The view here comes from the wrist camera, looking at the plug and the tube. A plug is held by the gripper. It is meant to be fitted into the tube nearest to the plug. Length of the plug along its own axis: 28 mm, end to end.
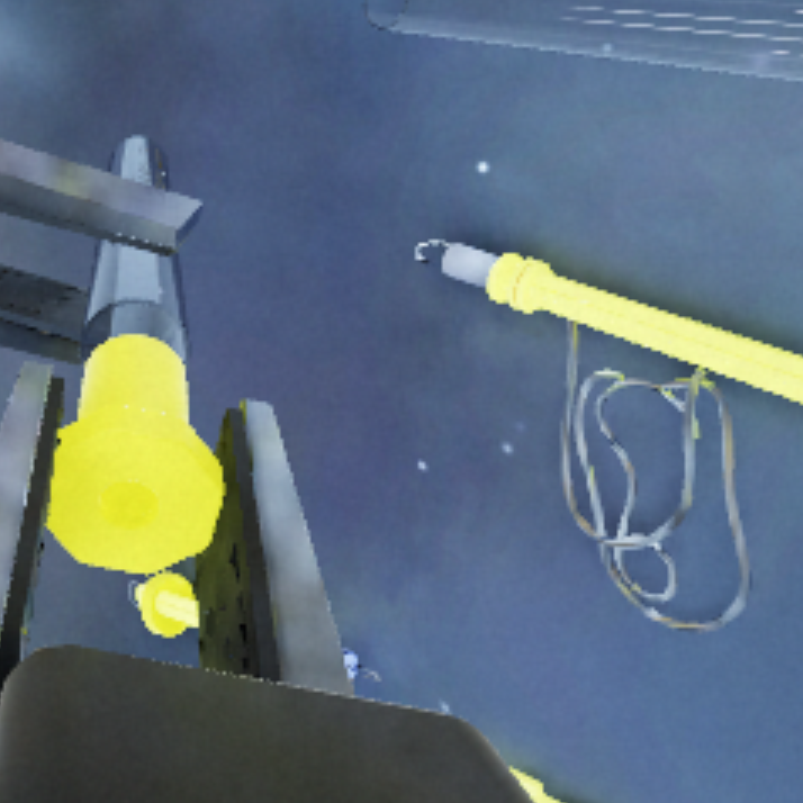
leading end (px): (134, 376)
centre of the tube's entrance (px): (135, 351)
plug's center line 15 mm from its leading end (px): (132, 438)
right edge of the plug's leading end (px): (185, 378)
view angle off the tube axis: 25 deg
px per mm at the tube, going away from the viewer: 5.4
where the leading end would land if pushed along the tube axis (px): (135, 351)

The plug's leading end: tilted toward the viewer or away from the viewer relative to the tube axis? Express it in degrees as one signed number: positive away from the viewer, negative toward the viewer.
-9

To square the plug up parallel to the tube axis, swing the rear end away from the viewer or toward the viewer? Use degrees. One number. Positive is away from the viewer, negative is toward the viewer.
-9
